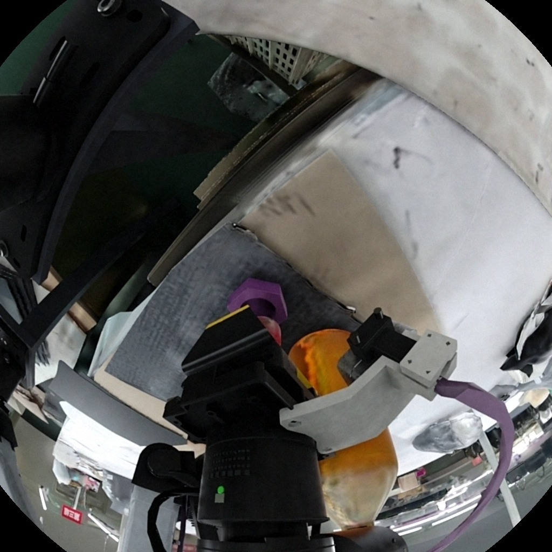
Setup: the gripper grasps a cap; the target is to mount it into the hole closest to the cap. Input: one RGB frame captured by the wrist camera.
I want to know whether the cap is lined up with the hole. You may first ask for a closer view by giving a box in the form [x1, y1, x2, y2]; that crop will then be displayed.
[220, 270, 320, 370]
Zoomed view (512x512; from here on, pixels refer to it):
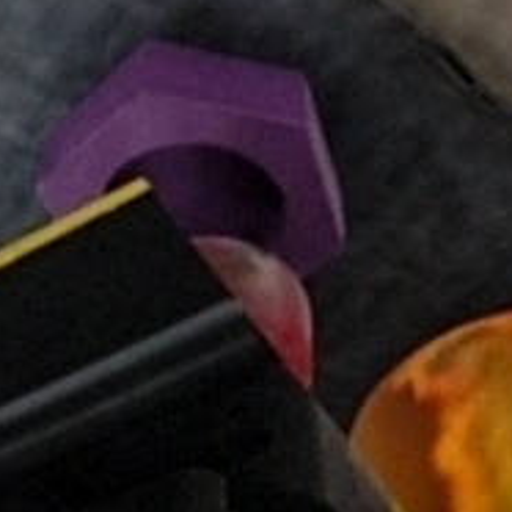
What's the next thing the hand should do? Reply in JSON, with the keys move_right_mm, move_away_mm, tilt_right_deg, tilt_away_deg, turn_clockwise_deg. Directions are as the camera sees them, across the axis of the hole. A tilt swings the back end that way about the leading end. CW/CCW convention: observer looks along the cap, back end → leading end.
{"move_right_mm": -3.7, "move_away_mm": 0.6, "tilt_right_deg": 1, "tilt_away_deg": 6, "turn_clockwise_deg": 0}
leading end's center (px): (210, 313)
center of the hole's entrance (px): (192, 219)
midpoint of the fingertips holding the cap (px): (207, 329)
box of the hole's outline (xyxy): [99, 143, 287, 288]
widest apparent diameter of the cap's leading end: 196 px
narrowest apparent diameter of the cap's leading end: 153 px
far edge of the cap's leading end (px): (207, 386)
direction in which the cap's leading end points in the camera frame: [-0.03, -0.42, 0.91]
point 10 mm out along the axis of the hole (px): (190, 256)
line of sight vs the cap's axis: 38.1°
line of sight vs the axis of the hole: 39.6°
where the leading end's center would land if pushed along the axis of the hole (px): (213, 217)
